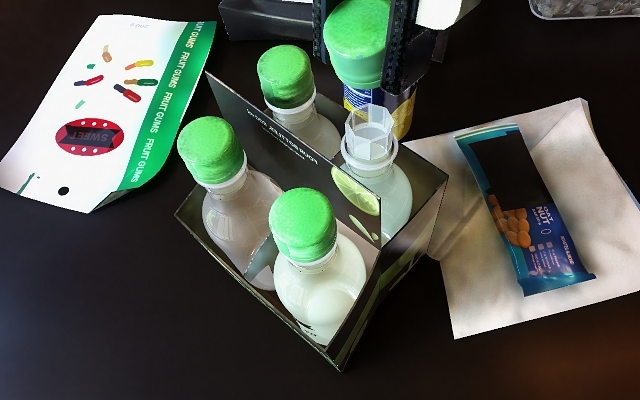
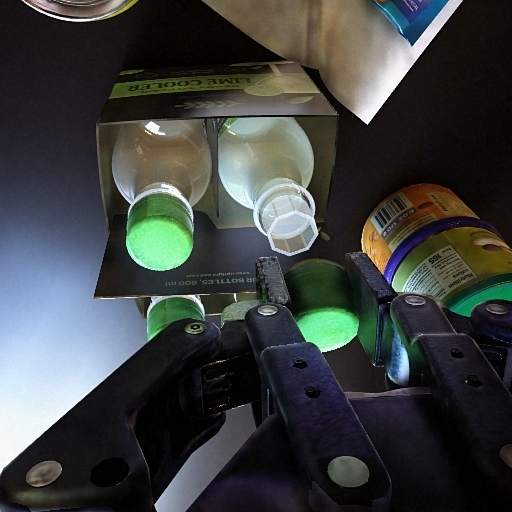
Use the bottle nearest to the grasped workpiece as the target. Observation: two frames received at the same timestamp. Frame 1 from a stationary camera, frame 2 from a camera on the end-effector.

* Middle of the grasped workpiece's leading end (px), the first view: (369, 57)
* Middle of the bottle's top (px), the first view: (369, 122)
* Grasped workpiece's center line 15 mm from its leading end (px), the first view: (361, 28)
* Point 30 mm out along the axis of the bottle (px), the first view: (370, 71)
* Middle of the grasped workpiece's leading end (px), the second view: (312, 288)
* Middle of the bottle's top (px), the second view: (292, 233)
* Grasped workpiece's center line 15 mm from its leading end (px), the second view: (320, 325)
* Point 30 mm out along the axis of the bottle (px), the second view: (309, 278)
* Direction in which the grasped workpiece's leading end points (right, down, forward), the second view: [-0.08, -0.72, 0.69]
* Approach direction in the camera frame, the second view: [-0.13, -0.55, 0.83]
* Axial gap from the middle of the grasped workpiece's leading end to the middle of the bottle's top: 36.4 mm
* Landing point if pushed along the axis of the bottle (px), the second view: (291, 233)
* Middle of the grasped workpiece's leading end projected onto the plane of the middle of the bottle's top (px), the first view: (369, 121)

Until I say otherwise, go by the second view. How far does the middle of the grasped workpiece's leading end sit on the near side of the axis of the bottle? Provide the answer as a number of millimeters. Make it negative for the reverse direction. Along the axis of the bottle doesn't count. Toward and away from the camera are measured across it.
+0.4

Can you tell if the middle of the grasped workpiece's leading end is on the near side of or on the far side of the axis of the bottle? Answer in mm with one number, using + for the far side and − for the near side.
-0.4

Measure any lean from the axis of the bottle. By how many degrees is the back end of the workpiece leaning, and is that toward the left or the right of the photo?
7°, toward the left.

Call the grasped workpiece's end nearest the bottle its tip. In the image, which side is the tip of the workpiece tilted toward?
Right

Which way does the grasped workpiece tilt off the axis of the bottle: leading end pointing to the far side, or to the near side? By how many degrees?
Near side, 11°

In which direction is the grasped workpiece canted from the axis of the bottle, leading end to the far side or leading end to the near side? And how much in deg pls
Near side, 11°
